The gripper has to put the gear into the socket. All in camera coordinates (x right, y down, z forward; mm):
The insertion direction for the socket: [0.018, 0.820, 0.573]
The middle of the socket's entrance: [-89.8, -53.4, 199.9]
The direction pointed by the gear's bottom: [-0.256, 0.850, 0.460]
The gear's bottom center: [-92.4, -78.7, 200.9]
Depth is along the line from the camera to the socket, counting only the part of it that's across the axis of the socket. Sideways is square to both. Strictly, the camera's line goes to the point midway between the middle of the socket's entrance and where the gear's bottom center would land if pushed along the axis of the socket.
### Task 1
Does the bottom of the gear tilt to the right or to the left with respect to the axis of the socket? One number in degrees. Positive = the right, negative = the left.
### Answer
-17
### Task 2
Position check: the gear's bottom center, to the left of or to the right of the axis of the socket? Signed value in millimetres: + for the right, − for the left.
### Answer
+4.3
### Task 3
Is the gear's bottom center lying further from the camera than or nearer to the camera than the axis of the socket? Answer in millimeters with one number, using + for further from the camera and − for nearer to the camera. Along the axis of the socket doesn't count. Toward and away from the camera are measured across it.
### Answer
+14.9
